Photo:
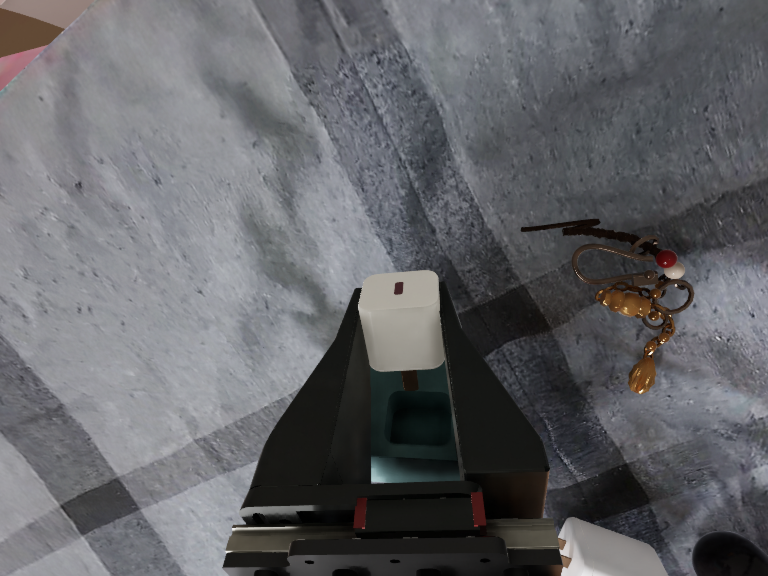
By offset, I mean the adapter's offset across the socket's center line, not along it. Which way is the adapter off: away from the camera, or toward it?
away
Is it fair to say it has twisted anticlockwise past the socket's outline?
Yes
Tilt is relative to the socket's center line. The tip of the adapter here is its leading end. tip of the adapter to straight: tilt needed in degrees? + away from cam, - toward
+14°
